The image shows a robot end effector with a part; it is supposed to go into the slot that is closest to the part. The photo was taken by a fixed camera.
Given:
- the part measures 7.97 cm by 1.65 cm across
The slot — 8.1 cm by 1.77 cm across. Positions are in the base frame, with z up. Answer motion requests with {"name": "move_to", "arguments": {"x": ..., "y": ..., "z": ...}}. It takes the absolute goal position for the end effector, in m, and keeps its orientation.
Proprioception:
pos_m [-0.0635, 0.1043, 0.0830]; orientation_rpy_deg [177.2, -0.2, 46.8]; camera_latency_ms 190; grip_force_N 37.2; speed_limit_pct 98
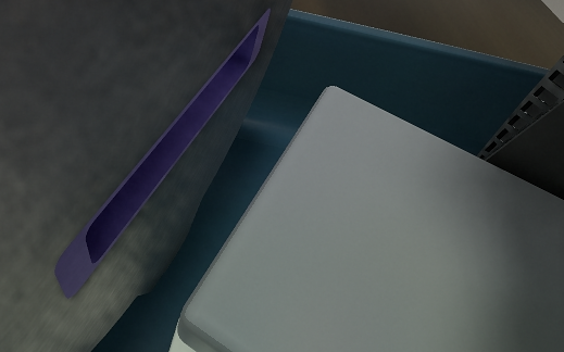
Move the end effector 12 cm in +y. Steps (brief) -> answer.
Now at [-0.0635, 0.1043, 0.0830]
Move by [0.0000, 0.1200, 0.0000]
x: -0.0635 + 0.0000 = -0.0635
y: 0.1043 + 0.1200 = 0.2243
z: 0.0830 + 0.0000 = 0.0830
Final answer: {"name": "move_to", "arguments": {"x": -0.0635, "y": 0.2243, "z": 0.0830}}
